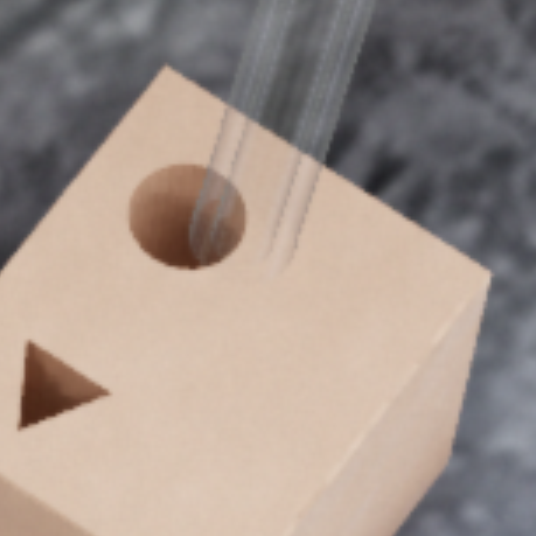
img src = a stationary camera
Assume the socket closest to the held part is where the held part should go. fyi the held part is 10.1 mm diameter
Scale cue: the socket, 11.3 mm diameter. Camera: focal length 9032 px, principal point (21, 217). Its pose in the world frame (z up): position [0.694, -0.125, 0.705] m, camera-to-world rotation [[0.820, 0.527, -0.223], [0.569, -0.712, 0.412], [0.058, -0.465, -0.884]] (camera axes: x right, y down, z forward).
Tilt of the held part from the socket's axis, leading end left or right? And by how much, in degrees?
left, 4°
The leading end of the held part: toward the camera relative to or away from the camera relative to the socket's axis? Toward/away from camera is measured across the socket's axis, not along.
toward
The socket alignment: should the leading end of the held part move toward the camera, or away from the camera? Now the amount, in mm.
away, 3.1 mm
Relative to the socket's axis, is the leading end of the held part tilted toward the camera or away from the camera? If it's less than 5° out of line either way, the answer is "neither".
toward
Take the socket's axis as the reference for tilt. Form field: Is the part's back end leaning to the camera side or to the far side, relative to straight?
The back end leans 6° to the far side.
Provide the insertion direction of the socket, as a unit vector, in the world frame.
[0.00, 0.00, -1.00]
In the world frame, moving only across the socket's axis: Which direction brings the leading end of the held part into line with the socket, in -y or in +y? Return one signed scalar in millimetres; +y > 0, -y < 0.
0.4
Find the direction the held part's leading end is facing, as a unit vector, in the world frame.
[-0.02, -0.13, -0.99]
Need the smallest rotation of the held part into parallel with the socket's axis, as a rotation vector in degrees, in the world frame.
[8, -1, 0]
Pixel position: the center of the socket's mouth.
(187, 216)
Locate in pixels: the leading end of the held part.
(241, 240)
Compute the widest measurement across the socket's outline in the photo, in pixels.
119 px
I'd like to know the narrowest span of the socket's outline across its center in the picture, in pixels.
104 px
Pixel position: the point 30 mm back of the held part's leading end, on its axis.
(297, 63)
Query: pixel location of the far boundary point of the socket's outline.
(196, 164)
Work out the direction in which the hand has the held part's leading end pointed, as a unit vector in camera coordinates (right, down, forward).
[-0.15, 0.54, 0.83]
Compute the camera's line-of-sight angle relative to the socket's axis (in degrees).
28°
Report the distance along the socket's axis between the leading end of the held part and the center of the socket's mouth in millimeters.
2.9 mm
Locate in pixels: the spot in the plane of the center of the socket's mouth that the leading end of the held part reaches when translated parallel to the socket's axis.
(239, 254)
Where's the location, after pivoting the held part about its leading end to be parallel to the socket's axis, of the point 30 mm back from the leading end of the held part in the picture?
(268, 88)
